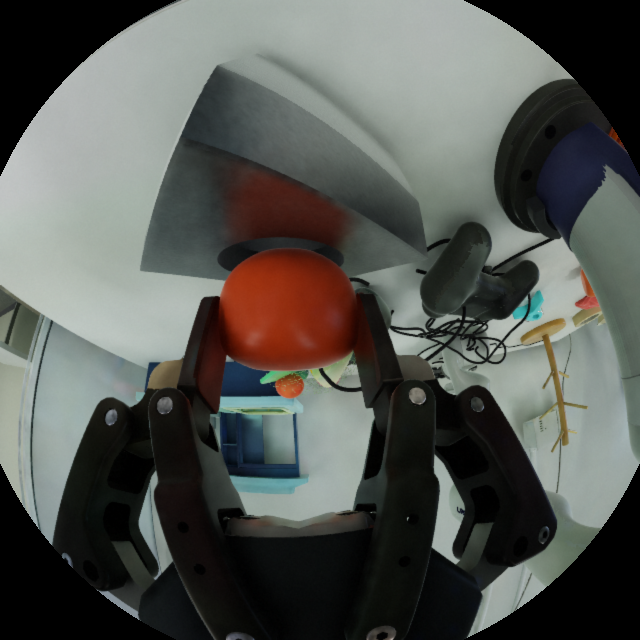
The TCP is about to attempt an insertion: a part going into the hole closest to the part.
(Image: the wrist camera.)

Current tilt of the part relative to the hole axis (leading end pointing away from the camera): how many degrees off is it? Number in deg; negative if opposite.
-1
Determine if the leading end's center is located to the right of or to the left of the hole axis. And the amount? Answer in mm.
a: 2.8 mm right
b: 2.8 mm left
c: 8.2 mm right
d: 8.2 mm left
a
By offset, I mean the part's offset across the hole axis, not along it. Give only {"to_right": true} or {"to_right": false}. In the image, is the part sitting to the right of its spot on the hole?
{"to_right": true}
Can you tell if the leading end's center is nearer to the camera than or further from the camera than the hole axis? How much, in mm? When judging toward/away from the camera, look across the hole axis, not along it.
5.8 mm nearer
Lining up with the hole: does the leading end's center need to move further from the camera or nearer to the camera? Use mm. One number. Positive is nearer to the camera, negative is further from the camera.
-5.8
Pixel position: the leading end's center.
(287,260)
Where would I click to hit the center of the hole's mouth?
(280,263)
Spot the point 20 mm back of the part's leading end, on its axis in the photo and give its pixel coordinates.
(287,307)
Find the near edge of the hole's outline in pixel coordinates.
(280,237)
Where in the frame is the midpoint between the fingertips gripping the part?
(288,307)
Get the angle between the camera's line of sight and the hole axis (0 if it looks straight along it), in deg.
72
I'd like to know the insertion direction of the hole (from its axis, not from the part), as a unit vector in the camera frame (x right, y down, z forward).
[-0.02, -1.00, 0.08]
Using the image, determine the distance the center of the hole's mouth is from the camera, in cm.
10.8 cm
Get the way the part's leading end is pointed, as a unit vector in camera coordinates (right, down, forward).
[-0.03, -1.00, 0.07]
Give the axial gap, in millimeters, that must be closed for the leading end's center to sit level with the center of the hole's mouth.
0.7 mm
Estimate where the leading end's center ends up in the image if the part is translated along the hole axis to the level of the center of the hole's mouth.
(287,258)
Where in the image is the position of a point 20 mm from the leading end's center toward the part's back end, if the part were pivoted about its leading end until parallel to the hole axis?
(287,307)
